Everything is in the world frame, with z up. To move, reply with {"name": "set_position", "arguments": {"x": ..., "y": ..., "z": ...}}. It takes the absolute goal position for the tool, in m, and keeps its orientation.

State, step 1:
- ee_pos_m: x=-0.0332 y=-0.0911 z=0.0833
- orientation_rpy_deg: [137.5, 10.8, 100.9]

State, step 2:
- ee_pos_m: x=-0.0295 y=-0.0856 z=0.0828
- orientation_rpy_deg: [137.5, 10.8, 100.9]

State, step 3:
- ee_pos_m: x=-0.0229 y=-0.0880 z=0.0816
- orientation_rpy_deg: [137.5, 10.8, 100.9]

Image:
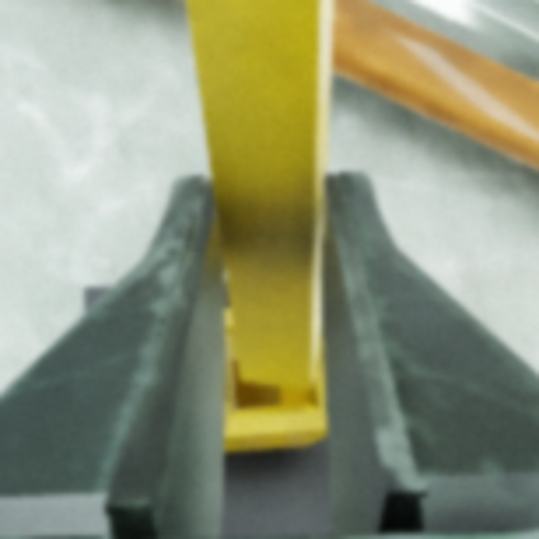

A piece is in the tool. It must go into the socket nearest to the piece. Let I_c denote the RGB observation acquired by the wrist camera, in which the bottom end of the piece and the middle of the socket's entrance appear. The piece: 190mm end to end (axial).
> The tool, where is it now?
x=-0.0229 y=-0.0880 z=0.0816
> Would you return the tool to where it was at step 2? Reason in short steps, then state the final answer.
Now at x=-0.0229 y=-0.0880 z=0.0816
Move by x=-0.0066 y=0.0024 z=0.0012
x: -0.0229 - 0.0066 = -0.0295
y: -0.0880 + 0.0024 = -0.0856
z: 0.0816 + 0.0012 = 0.0828
=> {"name": "set_position", "arguments": {"x": -0.0295, "y": -0.0856, "z": 0.0828}}
